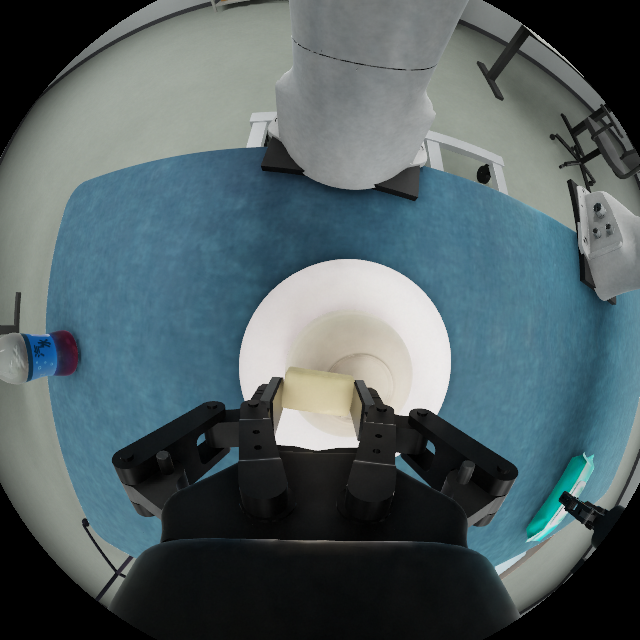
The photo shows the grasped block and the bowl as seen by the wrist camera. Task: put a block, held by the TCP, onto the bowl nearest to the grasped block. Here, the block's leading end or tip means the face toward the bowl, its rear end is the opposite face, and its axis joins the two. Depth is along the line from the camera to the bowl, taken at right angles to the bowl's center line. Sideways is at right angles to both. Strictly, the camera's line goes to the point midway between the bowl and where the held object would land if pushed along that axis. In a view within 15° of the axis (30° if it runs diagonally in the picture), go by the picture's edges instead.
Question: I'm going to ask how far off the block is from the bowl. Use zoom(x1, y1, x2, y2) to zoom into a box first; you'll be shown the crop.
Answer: zoom(200, 290, 490, 580)
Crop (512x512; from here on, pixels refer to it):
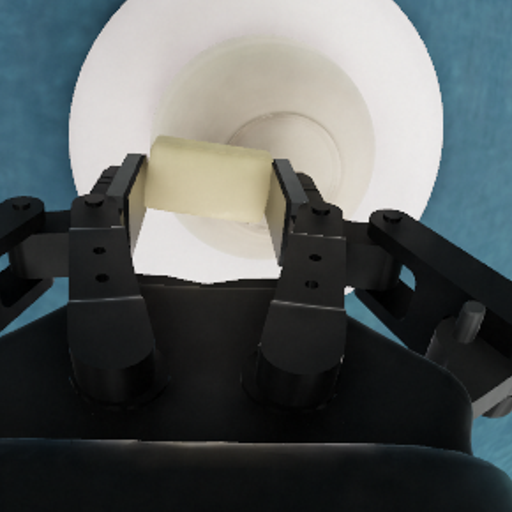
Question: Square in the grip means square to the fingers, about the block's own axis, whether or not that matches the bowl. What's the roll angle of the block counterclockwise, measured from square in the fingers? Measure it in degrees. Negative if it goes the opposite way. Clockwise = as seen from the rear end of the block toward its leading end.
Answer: -7
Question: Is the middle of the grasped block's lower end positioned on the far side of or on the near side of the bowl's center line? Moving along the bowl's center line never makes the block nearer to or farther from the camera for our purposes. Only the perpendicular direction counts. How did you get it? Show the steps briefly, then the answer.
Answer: Leading end at (207, 172), bowl at (281, 174)
Gap along the axis ≈ 8.6 mm
Pushed straight on, it lands at (207, 166)
Its miss has a component of 33.5 px to the near side
Scale that way ≈ 2.44 px/mm
Offset = 33.5 / 2.44 = 13.7 mm
So: near side
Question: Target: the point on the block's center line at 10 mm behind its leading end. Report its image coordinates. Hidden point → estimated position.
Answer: (207, 181)
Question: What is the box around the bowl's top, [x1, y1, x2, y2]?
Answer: [217, 112, 341, 232]
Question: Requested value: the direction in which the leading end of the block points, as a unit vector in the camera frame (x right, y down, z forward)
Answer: [-0.01, -0.06, 1.00]
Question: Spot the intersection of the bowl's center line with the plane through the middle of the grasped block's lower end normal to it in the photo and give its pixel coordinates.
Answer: (285, 180)
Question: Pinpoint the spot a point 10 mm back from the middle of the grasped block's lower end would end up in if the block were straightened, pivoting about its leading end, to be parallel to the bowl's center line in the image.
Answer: (208, 179)
